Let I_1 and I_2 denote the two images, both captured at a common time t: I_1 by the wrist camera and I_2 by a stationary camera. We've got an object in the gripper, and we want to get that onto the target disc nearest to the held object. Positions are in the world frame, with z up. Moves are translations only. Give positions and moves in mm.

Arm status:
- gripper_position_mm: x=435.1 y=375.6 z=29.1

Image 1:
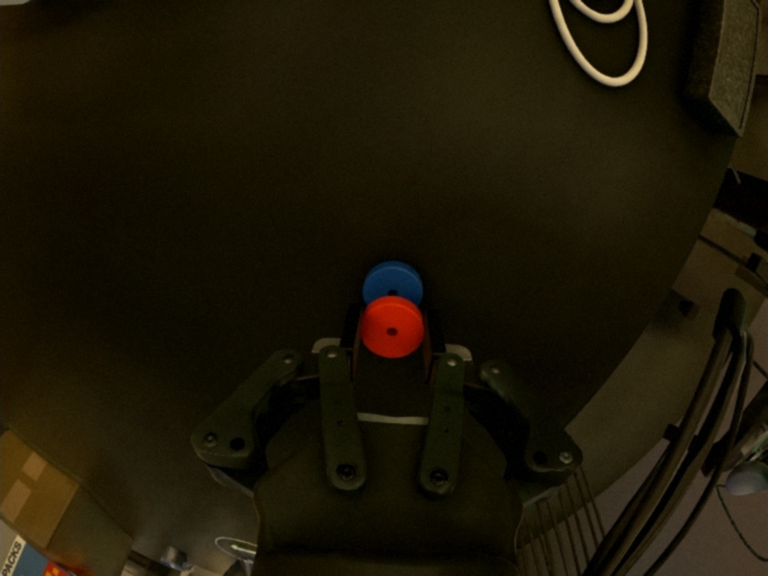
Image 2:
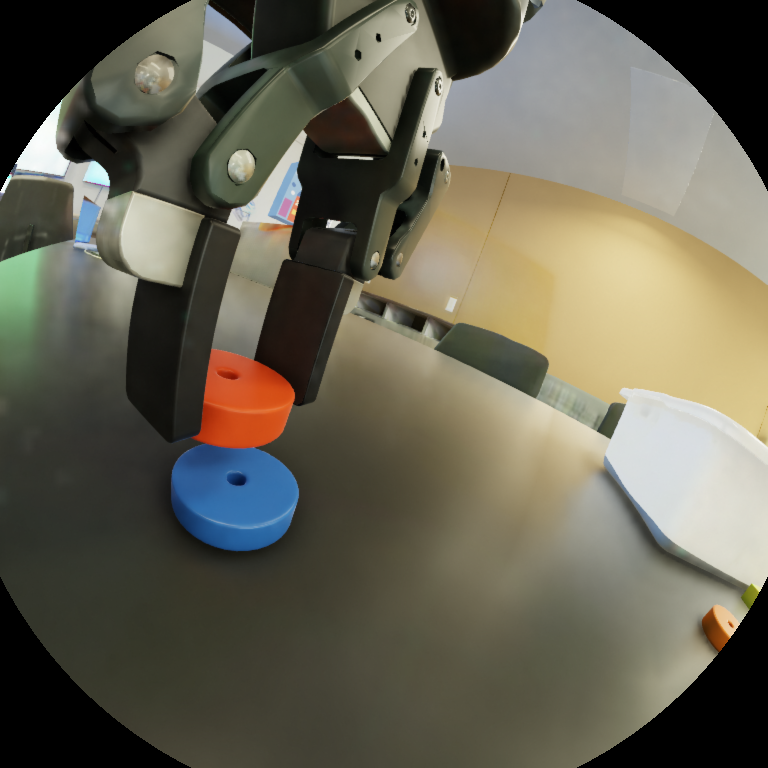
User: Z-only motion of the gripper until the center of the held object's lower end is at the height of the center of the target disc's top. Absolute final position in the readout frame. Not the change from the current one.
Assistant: x=435.1 y=375.6 z=13.7
